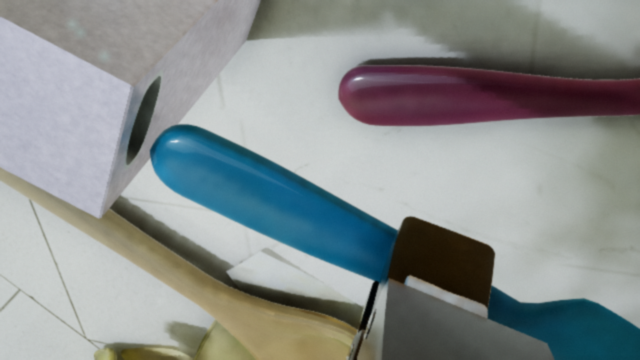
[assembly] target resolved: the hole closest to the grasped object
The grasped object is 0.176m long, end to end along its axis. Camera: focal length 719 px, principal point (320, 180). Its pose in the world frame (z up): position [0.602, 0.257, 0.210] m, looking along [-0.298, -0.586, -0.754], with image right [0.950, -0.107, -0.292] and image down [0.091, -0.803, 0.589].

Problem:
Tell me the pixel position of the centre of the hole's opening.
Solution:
(142, 123)
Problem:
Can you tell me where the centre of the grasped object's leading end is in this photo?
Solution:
(153, 145)
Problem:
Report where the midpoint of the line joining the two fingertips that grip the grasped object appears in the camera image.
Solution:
(427, 274)
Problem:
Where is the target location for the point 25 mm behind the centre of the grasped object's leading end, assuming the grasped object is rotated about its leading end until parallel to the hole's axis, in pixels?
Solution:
(243, 192)
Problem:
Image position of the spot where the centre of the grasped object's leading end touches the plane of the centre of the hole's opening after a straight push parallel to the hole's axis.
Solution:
(141, 139)
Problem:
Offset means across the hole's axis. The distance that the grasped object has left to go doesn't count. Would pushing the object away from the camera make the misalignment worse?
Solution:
Yes
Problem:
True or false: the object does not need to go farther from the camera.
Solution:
True
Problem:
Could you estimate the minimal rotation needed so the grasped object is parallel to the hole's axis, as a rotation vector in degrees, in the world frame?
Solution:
[1, 2, -3]
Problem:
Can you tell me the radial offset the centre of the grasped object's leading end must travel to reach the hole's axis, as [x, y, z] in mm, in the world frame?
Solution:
[3.7, 6.7, 2.7]
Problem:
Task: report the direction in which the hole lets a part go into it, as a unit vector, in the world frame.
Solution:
[-0.88, 0.48, 0.00]
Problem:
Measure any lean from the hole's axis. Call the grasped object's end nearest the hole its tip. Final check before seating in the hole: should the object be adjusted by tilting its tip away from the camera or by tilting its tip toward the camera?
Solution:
It should be adjusted by tilting its tip 3.5° toward the camera.
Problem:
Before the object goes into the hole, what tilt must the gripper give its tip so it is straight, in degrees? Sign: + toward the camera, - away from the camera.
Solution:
+3.5°
